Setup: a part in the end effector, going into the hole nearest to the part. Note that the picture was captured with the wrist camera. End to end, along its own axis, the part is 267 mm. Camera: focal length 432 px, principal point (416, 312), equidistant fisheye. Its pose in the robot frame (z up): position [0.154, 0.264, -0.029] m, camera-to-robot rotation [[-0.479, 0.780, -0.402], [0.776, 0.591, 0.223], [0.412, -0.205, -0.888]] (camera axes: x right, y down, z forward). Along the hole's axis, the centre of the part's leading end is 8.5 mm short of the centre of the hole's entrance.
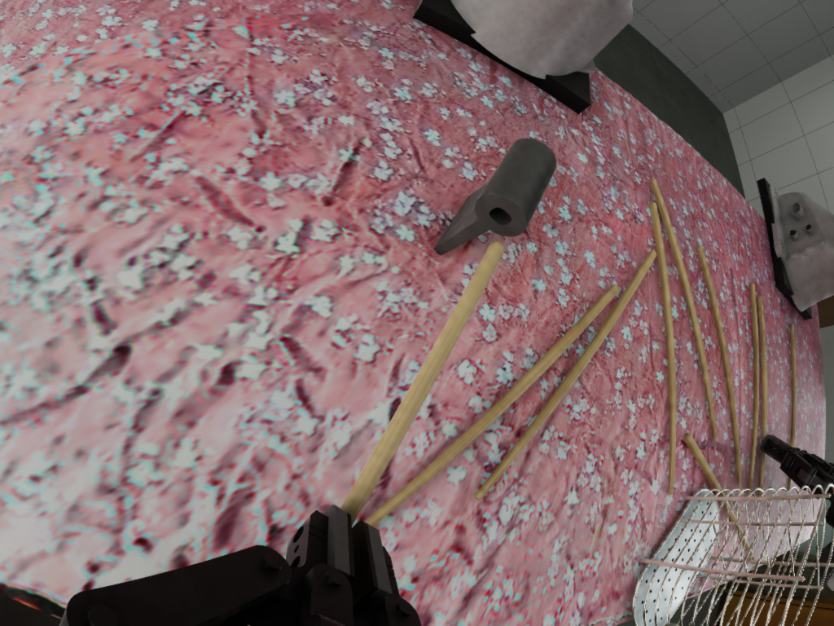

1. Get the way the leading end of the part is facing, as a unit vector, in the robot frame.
[-1.00, 0.00, -0.01]
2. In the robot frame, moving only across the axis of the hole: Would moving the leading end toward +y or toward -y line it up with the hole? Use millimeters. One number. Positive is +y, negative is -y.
-8
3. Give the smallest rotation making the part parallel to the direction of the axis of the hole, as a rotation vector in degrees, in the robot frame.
[0, 0, 0]
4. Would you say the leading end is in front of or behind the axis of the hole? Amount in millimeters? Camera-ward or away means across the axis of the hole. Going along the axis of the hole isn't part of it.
behind, 8 mm
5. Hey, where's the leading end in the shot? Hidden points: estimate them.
(499, 244)
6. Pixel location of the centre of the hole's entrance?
(500, 216)
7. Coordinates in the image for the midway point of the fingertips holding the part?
(340, 544)
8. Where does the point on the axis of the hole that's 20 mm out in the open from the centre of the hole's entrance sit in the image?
(483, 245)
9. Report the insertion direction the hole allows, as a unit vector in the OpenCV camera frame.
[0.48, -0.78, 0.40]
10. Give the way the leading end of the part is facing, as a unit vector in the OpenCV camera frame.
[0.47, -0.78, 0.41]
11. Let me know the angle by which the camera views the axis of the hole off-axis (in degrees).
50 degrees
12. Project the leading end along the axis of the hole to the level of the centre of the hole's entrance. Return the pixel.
(505, 232)
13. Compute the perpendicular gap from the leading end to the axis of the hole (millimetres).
10 mm
